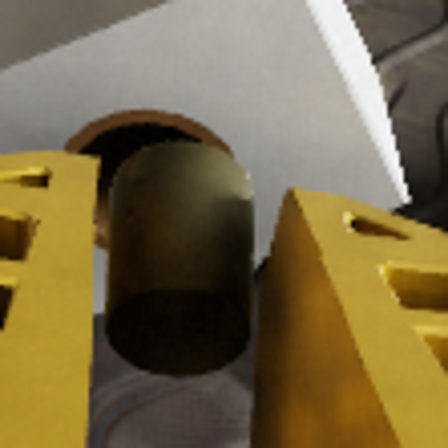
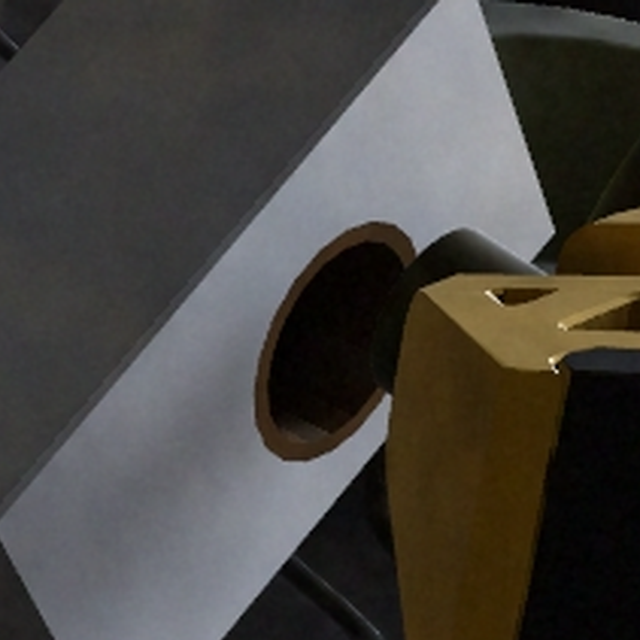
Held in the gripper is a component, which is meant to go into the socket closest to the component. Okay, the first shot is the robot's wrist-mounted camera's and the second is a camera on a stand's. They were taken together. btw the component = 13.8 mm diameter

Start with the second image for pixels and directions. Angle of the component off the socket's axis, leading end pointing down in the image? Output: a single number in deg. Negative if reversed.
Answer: -4

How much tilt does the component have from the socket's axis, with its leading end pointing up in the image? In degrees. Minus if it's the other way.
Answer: 4

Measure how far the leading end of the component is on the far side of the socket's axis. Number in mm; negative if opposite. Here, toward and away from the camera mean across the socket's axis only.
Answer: 0.5

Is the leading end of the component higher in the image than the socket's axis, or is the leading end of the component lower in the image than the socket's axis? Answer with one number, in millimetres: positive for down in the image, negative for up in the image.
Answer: -5.2

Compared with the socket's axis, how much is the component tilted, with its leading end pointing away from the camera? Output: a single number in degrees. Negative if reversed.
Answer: -3

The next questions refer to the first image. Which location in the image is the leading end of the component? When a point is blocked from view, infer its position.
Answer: (182, 192)

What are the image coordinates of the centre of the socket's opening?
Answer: (148, 188)

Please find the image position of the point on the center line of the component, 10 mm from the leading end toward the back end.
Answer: (179, 268)

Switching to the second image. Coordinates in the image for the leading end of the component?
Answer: (427, 309)

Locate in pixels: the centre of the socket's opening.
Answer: (338, 342)

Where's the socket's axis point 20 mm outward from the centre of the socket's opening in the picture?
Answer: (548, 446)

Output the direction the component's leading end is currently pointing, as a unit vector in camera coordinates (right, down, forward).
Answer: [-0.74, -0.49, 0.45]

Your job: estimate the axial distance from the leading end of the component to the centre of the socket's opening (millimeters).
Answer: 5.4 mm

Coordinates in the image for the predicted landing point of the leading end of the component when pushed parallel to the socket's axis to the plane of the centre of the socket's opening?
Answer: (372, 282)

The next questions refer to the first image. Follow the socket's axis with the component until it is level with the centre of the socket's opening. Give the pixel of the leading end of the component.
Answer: (183, 160)
